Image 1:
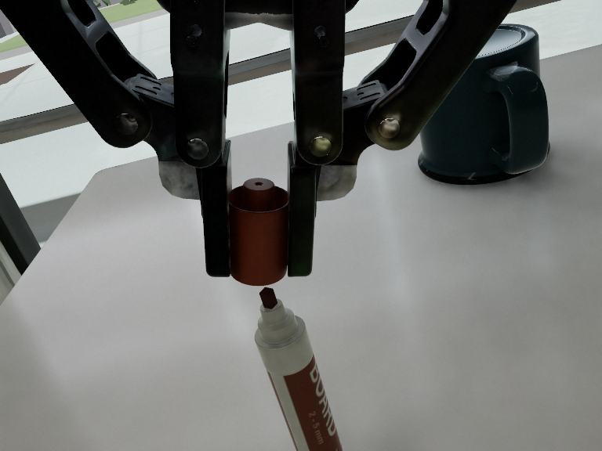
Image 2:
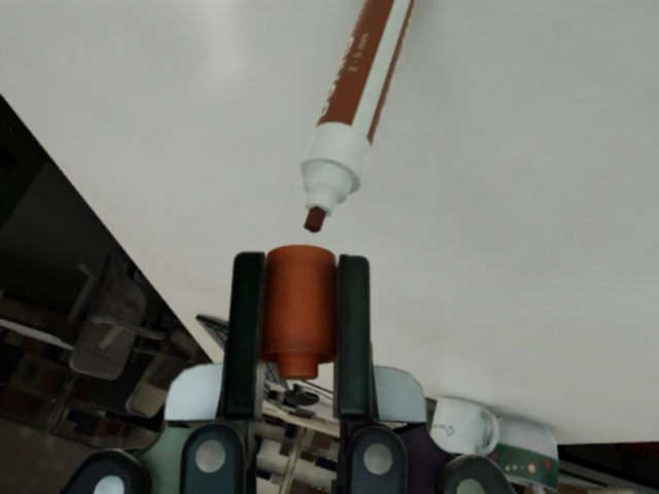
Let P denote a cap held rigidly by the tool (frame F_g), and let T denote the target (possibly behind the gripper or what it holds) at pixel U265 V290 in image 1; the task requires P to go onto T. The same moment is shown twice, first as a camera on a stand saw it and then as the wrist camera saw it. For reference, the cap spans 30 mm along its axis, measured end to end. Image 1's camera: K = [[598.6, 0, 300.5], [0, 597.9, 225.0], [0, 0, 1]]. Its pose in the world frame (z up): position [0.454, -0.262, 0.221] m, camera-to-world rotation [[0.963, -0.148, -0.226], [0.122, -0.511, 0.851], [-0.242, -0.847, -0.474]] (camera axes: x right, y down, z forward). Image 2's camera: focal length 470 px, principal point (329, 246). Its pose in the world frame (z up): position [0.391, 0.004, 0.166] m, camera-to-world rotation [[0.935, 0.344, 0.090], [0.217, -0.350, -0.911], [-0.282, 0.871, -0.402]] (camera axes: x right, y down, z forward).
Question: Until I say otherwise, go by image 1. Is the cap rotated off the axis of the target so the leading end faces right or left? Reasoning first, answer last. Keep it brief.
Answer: Leading end at (258, 269)
30 mm back along its center line: (258, 184)
If it were straight, that would be at (229, 187)
The difference has a component of 28.1 px right
At about 3.43 px/mm, that's 28.1 / 3.43 = 8.2 mm
Its back end leans asin(8.2 / 30) = 16° that way, so its leading end points left
Answer: Left

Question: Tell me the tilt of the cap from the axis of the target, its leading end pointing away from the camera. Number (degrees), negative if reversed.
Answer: 4

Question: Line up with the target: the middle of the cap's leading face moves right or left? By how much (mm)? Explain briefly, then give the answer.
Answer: Leading end at (258, 269), target at (265, 290)
Gap along the axis ≈ 8.5 mm
Pushed straight on, it lands at (265, 291)
Its miss has a component of 0.8 px left
Scale that way ≈ 3.1 px/mm
Offset = 0.8 / 3.1 = 0.3 mm
Answer: 0.3 mm right
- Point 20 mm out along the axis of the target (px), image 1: (248, 238)
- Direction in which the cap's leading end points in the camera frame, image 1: [-0.04, 0.87, 0.49]
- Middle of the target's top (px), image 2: (311, 229)
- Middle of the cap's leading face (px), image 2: (301, 257)
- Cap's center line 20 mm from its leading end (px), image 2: (299, 334)
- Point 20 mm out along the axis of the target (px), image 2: (287, 298)
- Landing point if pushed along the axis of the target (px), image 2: (310, 229)

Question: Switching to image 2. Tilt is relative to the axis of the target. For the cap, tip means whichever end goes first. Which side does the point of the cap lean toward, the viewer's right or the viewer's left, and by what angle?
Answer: The viewer's left, 16°

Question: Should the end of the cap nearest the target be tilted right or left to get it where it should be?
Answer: right

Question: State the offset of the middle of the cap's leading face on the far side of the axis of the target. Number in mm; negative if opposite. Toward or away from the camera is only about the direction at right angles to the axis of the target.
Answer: 0.4
